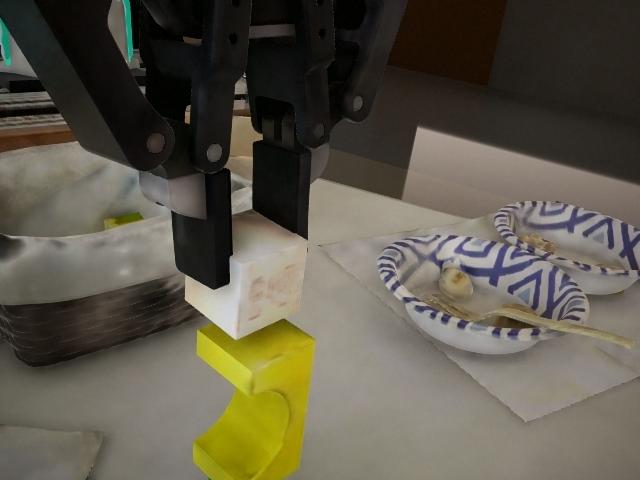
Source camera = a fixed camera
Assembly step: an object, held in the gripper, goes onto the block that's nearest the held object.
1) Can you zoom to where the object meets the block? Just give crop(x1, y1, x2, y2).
crop(130, 160, 380, 410)
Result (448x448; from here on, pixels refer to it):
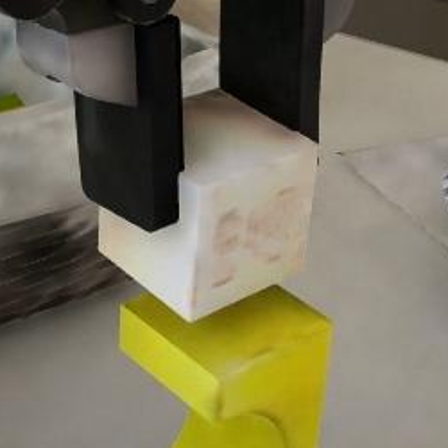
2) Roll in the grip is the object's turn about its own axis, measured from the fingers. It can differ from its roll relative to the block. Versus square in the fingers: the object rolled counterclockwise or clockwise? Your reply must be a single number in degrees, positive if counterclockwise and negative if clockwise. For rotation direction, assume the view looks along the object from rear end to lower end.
-1
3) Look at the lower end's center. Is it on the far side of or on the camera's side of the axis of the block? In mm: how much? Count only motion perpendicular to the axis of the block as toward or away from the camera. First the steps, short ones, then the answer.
Lower end at [200, 261], block at [227, 312]
Gap along the axis ≈ 7.7 mm
Pushed straight on, it lands at [198, 294]
Its miss has a component of 16.0 px away from the camera
Scale that way ≈ 2.91 px/mm
Offset = 16.0 / 2.91 = 5.5 mm
=> 5.5 mm to the far side
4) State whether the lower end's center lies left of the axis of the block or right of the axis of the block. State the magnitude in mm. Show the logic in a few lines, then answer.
Lower end at [200, 261], block at [227, 312]
Gap along the axis ≈ 7.7 mm
Pushed straight on, it lands at [198, 294]
Its miss has a component of 29.9 px left
Scale that way ≈ 5.18 px/mm
Offset = 29.9 / 5.18 = 5.8 mm
=> 5.8 mm left
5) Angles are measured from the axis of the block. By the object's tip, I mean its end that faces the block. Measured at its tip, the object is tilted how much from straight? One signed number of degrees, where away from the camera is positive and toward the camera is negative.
+3°
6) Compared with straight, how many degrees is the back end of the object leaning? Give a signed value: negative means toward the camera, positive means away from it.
-3°
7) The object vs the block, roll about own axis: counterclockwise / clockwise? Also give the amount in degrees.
0°
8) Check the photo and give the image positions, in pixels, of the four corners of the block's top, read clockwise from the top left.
[118, 302], [235, 256], [335, 322], [217, 379]
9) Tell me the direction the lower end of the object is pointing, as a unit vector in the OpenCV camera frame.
[-0.13, 0.88, 0.47]
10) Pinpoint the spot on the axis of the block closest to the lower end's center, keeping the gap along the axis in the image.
[230, 278]
